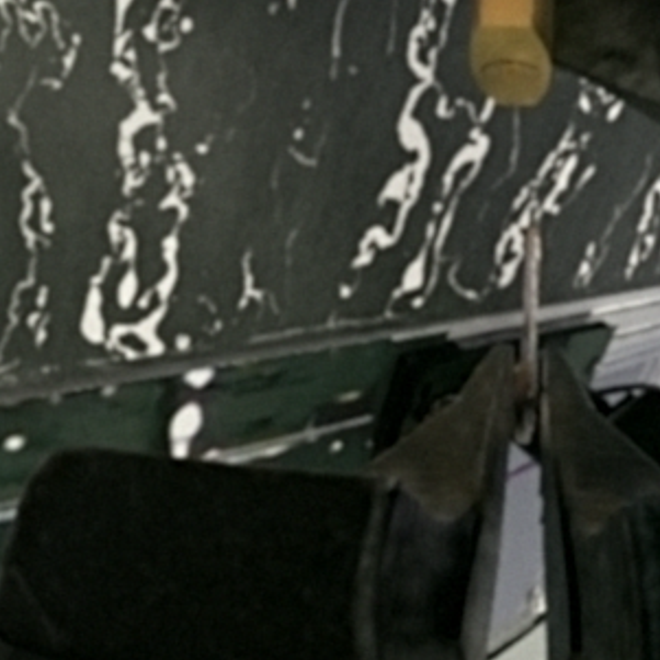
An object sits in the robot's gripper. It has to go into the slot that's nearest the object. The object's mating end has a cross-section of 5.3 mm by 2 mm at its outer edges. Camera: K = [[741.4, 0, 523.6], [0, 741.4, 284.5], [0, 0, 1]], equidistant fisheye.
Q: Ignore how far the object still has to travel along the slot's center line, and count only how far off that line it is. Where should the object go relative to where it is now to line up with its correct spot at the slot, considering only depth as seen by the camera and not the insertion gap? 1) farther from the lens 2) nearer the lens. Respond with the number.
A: 1

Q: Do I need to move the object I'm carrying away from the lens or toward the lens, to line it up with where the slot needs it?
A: I need to move it away from the lens.

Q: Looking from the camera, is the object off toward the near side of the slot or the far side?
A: Near side

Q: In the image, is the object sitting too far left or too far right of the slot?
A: Right

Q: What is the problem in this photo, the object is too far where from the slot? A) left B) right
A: B

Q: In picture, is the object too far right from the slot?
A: Yes

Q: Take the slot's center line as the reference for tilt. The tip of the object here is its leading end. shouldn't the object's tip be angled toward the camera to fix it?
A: no
